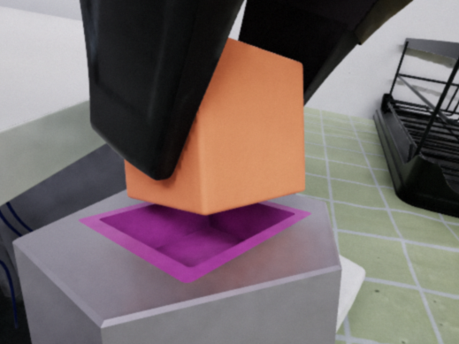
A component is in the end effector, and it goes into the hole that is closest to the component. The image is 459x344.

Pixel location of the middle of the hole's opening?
[202, 216]

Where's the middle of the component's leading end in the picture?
[218, 194]

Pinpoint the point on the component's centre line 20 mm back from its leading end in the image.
[215, 122]

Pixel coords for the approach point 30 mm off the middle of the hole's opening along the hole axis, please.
[199, 103]

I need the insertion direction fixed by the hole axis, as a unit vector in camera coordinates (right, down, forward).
[-0.04, 0.97, 0.23]

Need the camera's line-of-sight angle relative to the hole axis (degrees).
69

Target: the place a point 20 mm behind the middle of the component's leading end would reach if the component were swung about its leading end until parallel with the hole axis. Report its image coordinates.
[218, 122]

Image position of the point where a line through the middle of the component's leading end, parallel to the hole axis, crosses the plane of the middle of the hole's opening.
[219, 213]

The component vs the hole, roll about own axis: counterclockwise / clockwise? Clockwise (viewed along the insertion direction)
Clockwise

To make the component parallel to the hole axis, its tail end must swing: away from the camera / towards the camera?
Towards

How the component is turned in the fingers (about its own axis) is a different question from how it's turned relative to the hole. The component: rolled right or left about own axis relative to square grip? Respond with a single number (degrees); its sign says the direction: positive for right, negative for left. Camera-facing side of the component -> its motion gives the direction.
-10

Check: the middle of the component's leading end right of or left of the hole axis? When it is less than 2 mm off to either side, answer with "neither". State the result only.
Right

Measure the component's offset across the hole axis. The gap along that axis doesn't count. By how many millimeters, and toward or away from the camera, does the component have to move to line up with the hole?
1 mm toward the camera.

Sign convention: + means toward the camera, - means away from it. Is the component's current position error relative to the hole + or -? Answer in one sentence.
The error is -.

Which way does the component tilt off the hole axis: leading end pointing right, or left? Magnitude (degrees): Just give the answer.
2° right
